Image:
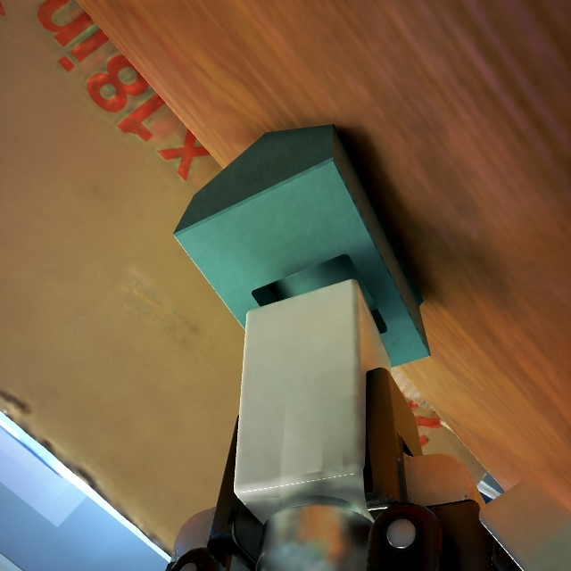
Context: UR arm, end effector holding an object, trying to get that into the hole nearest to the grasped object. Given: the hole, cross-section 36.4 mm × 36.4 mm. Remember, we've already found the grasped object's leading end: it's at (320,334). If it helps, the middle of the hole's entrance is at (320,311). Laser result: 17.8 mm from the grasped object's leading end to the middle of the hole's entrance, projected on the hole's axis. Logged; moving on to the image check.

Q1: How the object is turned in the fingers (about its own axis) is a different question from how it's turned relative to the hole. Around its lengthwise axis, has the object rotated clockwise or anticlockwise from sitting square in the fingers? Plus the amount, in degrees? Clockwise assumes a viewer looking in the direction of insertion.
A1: 6° clockwise
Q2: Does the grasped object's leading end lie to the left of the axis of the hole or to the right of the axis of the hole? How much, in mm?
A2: 0.1 mm right
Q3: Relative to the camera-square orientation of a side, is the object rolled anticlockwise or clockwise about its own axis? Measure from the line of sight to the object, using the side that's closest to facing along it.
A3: anticlockwise
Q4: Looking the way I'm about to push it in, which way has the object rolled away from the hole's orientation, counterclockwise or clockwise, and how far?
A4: Clockwise, 5°.
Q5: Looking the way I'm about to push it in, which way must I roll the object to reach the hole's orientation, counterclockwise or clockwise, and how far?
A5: Counterclockwise, 5°.
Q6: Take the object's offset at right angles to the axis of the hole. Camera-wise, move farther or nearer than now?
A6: Farther
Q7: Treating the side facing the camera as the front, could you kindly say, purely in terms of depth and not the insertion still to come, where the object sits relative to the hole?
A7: In front of it
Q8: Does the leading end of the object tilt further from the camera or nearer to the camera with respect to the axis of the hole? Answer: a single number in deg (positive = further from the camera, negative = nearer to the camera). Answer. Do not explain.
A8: -1
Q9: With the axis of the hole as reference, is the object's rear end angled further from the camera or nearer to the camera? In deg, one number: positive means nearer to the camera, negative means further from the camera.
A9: -1
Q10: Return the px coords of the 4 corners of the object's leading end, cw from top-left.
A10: (245,309), (355,275), (391,357), (291,382)
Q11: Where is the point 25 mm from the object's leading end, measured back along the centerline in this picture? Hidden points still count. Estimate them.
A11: (320,397)
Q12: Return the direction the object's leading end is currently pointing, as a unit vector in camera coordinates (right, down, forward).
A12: [0.06, -0.60, 0.80]
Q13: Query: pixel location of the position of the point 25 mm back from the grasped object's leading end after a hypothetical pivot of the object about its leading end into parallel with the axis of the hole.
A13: (318,396)
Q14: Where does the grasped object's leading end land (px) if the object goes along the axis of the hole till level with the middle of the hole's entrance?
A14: (321,299)
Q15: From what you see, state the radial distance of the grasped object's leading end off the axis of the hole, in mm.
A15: 5.3
